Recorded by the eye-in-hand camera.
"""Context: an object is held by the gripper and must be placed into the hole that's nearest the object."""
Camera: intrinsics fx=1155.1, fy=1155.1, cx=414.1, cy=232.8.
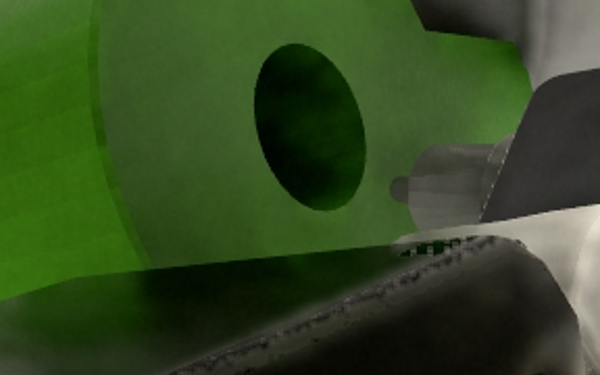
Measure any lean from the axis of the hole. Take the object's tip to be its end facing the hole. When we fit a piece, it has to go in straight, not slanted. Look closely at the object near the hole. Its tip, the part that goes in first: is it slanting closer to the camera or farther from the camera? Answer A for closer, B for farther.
B
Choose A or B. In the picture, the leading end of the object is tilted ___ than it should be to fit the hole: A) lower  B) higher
B
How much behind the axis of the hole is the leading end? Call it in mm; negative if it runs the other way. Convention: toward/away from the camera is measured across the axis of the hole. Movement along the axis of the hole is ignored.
+6.1
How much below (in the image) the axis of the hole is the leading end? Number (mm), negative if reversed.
+8.1
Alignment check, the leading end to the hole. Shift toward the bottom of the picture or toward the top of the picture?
up
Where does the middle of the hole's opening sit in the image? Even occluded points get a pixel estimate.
x=313, y=127
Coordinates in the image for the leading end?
x=392, y=189
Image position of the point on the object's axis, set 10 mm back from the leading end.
x=466, y=193
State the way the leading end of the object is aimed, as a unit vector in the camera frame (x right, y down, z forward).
[-0.73, -0.07, 0.68]
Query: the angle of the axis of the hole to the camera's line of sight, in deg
52°
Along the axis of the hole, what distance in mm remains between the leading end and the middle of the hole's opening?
3.3 mm
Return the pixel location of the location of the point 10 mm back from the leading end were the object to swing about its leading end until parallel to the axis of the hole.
x=473, y=169
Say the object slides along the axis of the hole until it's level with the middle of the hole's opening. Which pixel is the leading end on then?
x=367, y=194
